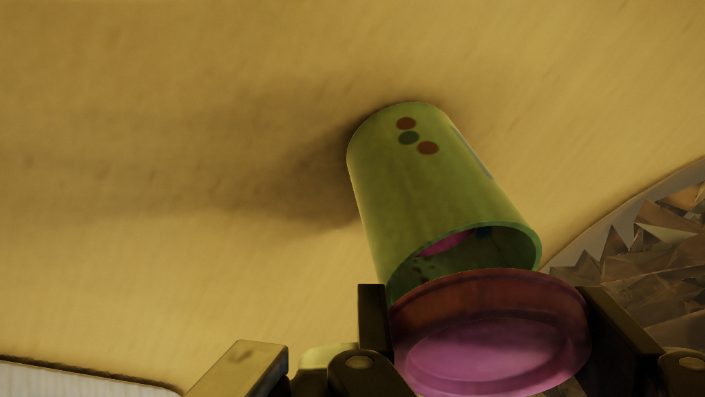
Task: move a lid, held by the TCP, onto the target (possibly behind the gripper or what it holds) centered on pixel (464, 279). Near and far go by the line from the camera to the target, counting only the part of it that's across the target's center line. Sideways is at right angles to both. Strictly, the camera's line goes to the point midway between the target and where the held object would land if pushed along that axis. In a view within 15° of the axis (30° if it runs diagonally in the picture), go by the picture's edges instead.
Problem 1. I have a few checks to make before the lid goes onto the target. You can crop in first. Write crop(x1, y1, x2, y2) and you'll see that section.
crop(250, 7, 640, 397)
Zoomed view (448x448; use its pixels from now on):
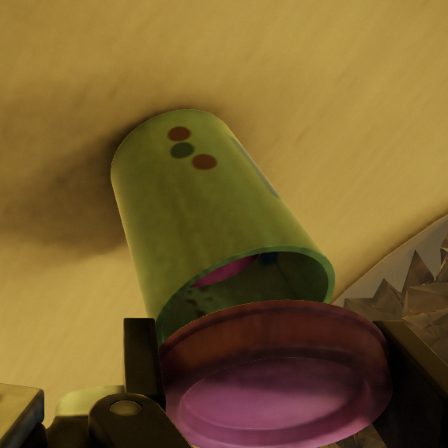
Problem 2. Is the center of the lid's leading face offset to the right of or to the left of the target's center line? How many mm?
0.9 mm left
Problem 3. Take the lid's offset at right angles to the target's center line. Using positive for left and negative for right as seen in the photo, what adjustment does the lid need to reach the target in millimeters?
-0.9 mm
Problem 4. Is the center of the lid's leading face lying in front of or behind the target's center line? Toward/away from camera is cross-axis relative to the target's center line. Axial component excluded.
In front
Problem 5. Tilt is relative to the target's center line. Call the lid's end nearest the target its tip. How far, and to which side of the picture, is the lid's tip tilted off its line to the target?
15° to the right
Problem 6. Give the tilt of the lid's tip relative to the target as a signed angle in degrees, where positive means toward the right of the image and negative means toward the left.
+15°
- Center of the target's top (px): (245, 312)
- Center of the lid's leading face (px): (267, 366)
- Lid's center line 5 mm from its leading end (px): (270, 388)
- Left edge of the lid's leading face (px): (157, 388)
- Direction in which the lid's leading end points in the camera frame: [-0.01, -0.75, 0.66]
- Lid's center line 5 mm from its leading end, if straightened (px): (276, 386)
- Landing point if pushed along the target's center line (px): (235, 300)
